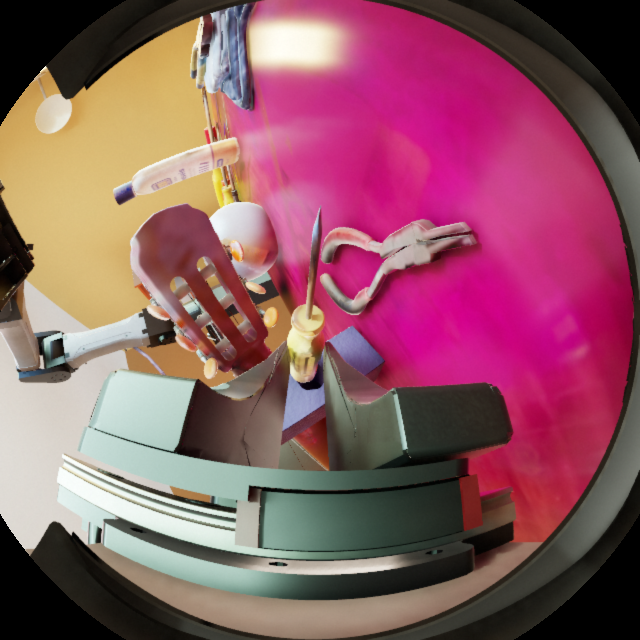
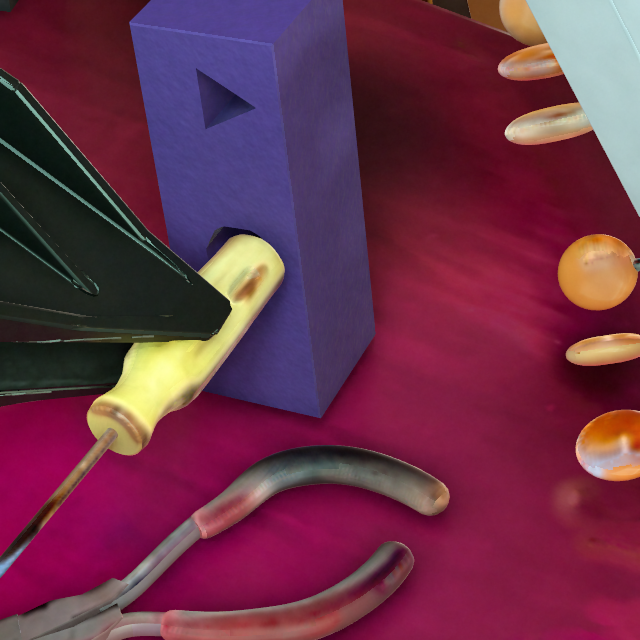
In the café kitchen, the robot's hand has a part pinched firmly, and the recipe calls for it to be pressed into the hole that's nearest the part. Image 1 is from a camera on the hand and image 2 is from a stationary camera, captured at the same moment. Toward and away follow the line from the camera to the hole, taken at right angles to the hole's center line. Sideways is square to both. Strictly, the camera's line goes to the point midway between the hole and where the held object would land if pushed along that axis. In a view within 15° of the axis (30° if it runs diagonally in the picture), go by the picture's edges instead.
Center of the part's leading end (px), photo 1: (303, 371)
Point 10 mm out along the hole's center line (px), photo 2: (225, 282)
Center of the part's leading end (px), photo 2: (257, 259)

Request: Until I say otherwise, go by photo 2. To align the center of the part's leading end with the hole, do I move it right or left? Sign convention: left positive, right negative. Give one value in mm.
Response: 2.8

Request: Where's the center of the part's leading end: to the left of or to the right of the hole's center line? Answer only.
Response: Right
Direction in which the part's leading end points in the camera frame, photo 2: [0.48, -0.62, 0.62]
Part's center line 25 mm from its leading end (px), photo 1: (304, 355)
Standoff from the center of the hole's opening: 1.7 mm

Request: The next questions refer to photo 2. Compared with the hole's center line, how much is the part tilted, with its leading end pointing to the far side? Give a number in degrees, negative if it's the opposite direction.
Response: -5

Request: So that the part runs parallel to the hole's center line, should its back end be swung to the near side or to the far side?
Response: Near side
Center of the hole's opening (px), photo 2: (242, 259)

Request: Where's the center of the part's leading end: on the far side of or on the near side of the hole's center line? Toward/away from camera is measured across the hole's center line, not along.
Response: Near side
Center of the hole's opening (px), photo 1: (310, 376)
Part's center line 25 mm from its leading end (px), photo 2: (206, 320)
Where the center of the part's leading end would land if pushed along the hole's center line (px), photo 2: (260, 255)

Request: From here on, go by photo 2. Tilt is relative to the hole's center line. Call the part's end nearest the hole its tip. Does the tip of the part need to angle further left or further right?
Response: Further left
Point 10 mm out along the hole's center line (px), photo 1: (310, 370)
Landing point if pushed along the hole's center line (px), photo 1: (303, 372)

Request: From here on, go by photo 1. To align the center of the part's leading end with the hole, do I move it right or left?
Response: Right

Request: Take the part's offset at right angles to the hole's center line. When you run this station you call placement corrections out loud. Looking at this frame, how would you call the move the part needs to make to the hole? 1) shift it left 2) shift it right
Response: 2
